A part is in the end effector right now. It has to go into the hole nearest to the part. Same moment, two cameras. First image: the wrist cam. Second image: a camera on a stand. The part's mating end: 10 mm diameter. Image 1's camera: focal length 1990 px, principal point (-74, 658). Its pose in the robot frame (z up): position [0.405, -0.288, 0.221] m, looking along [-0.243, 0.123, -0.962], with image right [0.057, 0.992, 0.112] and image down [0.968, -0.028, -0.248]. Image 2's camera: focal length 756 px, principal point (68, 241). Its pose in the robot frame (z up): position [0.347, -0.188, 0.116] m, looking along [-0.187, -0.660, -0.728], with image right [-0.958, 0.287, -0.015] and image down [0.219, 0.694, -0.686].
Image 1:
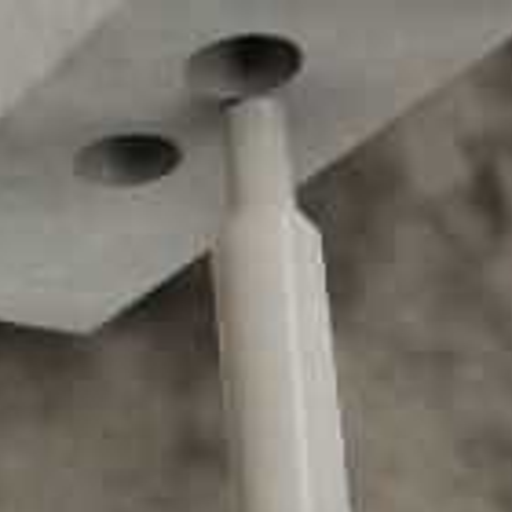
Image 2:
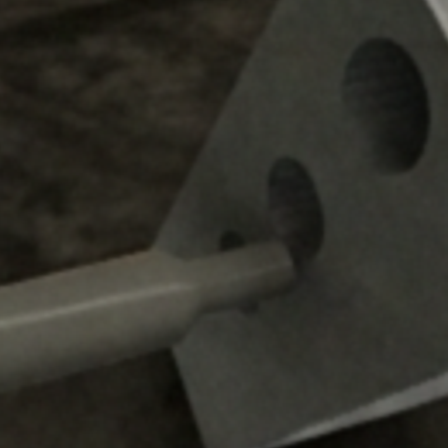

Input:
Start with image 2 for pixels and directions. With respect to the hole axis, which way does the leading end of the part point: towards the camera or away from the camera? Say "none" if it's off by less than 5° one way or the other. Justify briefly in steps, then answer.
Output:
If it were straight, the part would be seen about 64° from end-on
It's seen about 65° from end-on
Its back end leans 65 - 64 = 1° away from the camera, so its leading end points towards the camera
Final answer: none
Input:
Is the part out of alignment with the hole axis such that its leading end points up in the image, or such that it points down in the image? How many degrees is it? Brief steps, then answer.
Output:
Leading end at (281, 266)
30 mm back along its center line: (4, 337)
If it were straight, that would be at (4, 335)
The difference has a component of 2.3 px down in the image
At about 10.21 px/mm, that's 2.3 / 10.21 = 0.2 mm
Its back end leans asin(0.2 / 30) = 0° that way
Final answer: 0°
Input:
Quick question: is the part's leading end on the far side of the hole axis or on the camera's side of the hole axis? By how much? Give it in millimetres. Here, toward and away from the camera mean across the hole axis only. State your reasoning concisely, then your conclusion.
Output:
Image 2: leading end at (281, 266), hole at (293, 209)
Image 1: leading end at (253, 114), hole at (241, 67)
Let g be the gap along the axis, d the offset away from image 2's camera, and s the offset downward in image 2
s ≈ 5.5 mm
In image 2 it looks 2.6 mm out along the axis: 0.89 g + 0.46 d - 0.02 s = 2.6
In image 1 it looks 0.6 mm across the axis (right is positive): -0.84 d + 0.55 s = 0.6
Solving: g = 1.6 mm, d = 2.9 mm
Final answer: Far side, 2.9 mm
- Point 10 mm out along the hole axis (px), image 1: (252, 166)
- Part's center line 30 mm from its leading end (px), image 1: (281, 413)
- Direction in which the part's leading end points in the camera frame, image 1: [-0.05, -0.97, 0.23]
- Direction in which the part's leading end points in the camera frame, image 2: [0.96, -0.23, 0.17]
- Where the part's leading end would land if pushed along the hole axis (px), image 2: (294, 263)
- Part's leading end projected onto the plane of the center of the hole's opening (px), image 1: (251, 99)
